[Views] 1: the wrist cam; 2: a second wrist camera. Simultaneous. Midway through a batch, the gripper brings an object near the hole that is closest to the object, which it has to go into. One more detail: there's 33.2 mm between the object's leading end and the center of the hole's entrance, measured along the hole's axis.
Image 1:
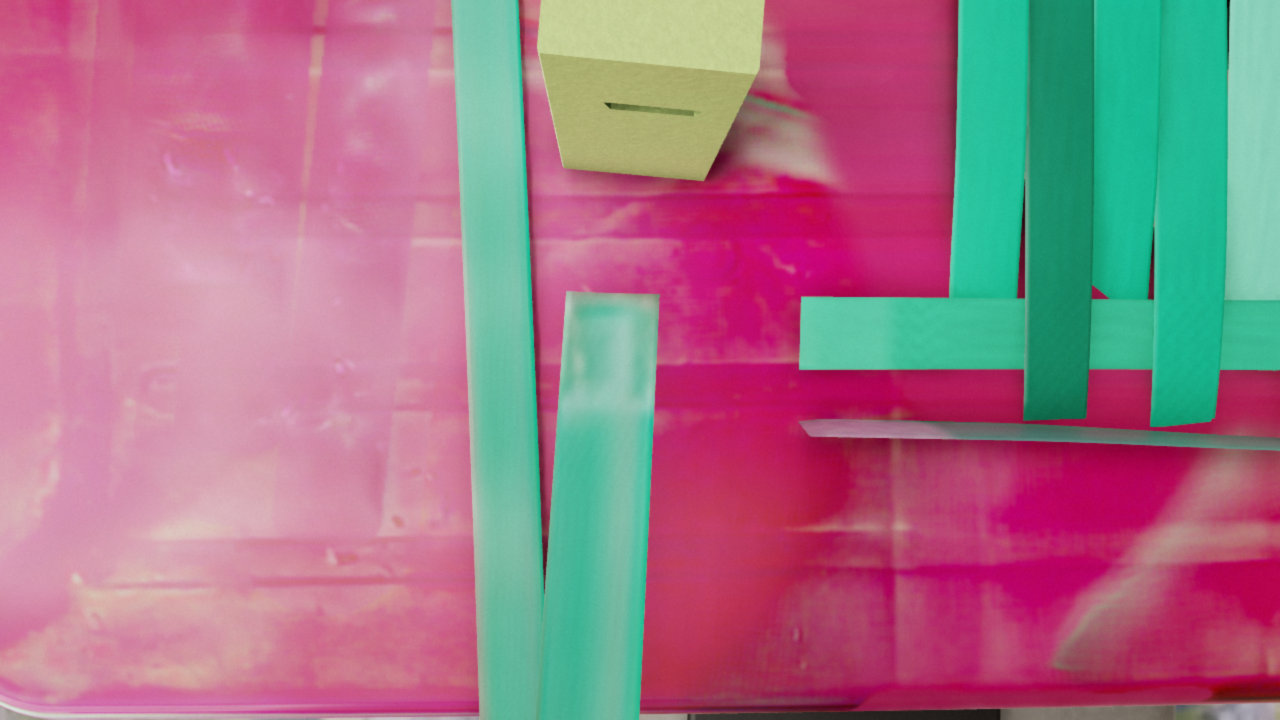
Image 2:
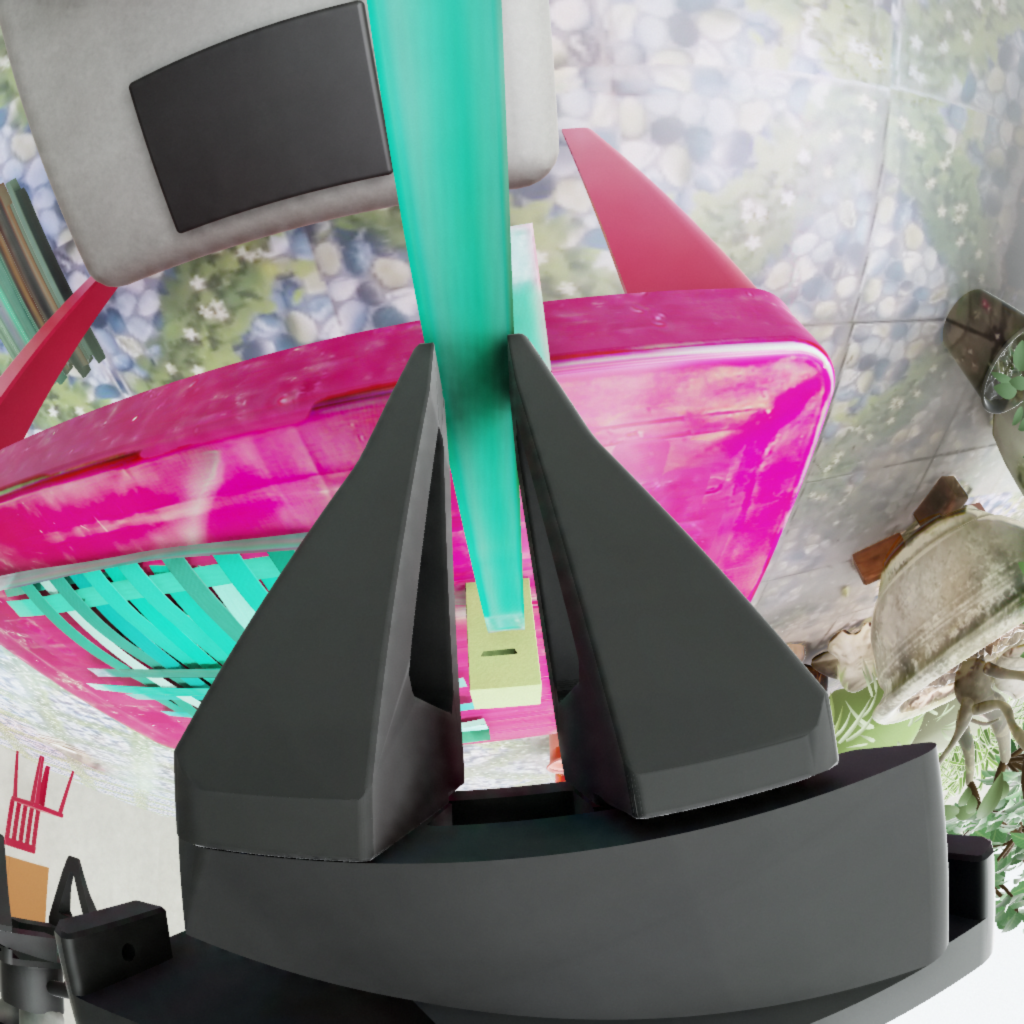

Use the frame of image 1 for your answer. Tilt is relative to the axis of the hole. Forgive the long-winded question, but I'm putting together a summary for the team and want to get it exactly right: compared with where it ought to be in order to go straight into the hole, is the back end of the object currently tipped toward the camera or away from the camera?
Toward

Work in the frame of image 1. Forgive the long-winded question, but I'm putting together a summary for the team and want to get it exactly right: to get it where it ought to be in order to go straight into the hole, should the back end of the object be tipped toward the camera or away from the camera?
Away

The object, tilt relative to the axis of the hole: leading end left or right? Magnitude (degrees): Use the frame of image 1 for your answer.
1.0° left

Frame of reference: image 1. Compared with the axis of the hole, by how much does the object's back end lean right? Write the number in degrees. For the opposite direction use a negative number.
1.0

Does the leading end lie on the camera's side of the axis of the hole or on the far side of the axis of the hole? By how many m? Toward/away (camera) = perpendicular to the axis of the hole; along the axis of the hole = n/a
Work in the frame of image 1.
0.0062 m to the camera's side
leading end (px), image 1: (613, 291)
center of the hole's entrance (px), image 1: (652, 109)
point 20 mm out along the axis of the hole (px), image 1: (643, 222)
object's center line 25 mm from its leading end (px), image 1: (603, 442)
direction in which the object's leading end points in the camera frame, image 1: [0.06, -0.98, 0.18]
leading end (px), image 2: (506, 631)
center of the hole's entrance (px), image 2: (498, 652)
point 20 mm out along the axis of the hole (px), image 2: (496, 633)
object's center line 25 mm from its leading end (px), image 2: (503, 609)
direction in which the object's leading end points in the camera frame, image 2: [0.03, 0.52, 0.85]
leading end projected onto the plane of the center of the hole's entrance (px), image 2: (509, 663)
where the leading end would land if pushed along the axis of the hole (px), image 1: (629, 94)

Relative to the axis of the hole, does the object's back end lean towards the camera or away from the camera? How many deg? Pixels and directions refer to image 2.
8.9° towards
